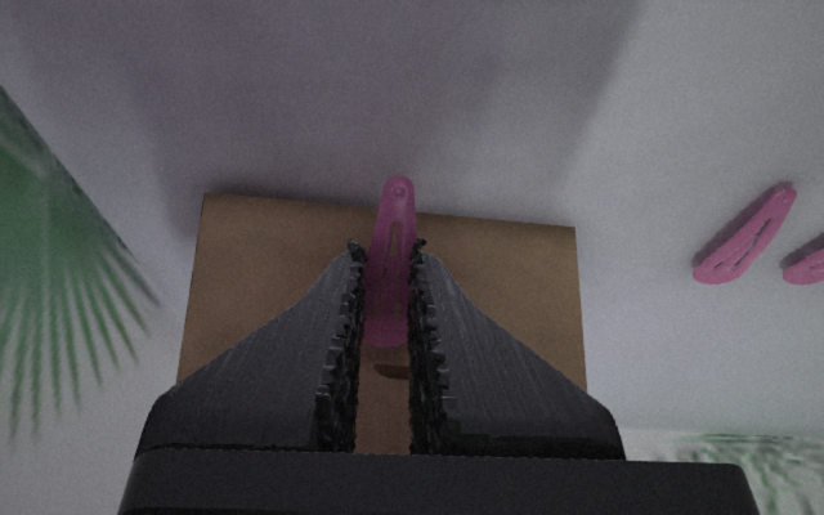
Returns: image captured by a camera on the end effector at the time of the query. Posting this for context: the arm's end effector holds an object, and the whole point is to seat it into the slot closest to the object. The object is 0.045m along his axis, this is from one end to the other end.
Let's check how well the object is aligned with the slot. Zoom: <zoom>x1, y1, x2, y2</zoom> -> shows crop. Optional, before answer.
<zoom>270, 180, 540, 450</zoom>
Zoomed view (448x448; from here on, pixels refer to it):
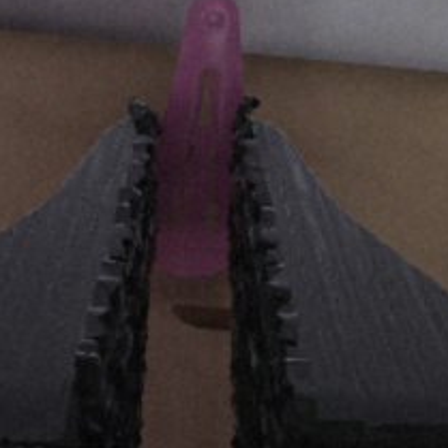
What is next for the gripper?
Swing the object's rear end 10° right and 18° toward the camera, pivoting on its leading end. Shift the object 6.2 mm right and 1.5 mm toward the camera. Then slide it straight in.
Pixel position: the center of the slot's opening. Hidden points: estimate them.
(223, 319)
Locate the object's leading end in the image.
(188, 276)
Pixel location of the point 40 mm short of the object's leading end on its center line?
(212, 37)
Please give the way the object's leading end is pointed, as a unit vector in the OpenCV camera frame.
[-0.09, 0.73, 0.68]
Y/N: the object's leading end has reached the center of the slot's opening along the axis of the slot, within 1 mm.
No
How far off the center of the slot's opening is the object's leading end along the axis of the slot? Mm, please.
5.9 mm
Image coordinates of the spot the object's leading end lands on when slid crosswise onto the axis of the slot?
(230, 303)
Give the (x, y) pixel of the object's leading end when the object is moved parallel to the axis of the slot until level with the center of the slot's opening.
(183, 292)
